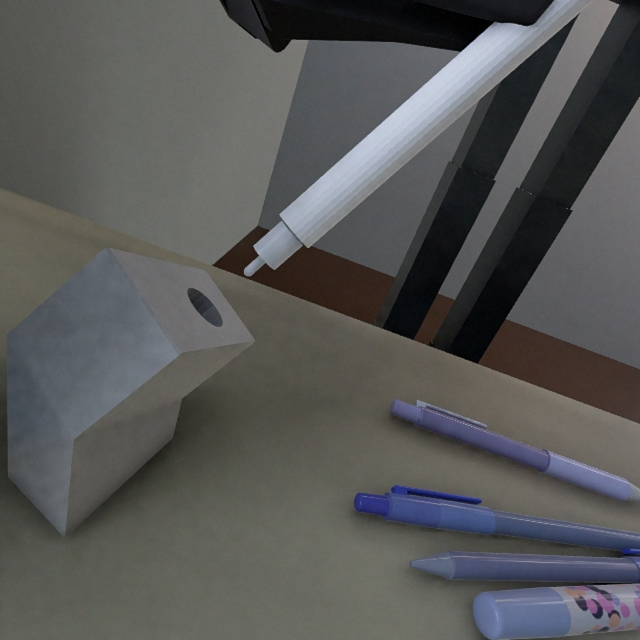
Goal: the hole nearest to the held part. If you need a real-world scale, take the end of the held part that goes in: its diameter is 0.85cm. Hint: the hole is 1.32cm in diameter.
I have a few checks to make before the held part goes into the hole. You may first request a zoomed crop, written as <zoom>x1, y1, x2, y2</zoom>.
<zoom>140, 180, 360, 400</zoom>
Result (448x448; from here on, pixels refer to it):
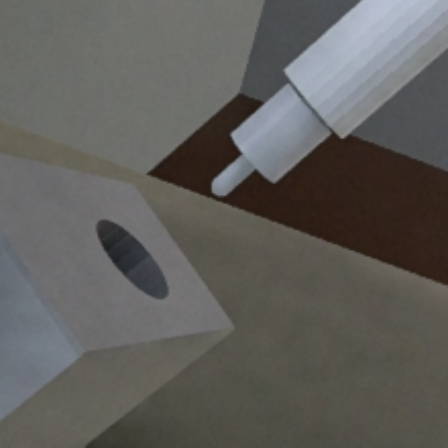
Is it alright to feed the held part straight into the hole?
No. Swing the held part's rear end 2° down in the image, pivoting on its leading end. Move the held part 4.1 mm closer to the camera. Then slide it straight in.
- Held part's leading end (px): [213, 192]
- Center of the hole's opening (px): [133, 259]
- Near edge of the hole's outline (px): [119, 270]
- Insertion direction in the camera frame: [-0.79, 0.60, 0.15]
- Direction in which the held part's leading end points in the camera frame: [-0.76, 0.63, 0.14]
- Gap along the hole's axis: 13.2 mm
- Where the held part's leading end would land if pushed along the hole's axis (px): [140, 252]
